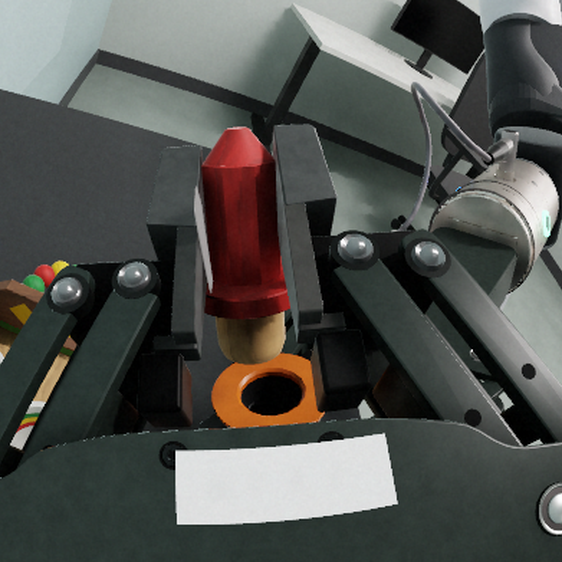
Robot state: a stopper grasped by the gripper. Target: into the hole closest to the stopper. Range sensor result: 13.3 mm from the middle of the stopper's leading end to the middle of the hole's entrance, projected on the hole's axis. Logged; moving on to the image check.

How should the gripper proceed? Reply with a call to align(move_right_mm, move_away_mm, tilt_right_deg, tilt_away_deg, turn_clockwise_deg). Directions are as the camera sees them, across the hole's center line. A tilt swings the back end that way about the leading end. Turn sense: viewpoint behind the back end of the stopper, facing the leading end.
align(3.1, 0.0, -1, -6, 0)
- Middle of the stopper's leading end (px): [252, 348]
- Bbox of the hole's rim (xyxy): [238, 369, 303, 414]
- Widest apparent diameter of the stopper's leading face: 63 px
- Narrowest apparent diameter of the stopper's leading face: 35 px
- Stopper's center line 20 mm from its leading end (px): [245, 261]
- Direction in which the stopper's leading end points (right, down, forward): [0.04, 0.95, 0.29]
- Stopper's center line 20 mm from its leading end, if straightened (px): [243, 266]
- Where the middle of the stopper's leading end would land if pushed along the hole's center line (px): [257, 391]
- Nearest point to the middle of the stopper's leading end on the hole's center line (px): [267, 347]
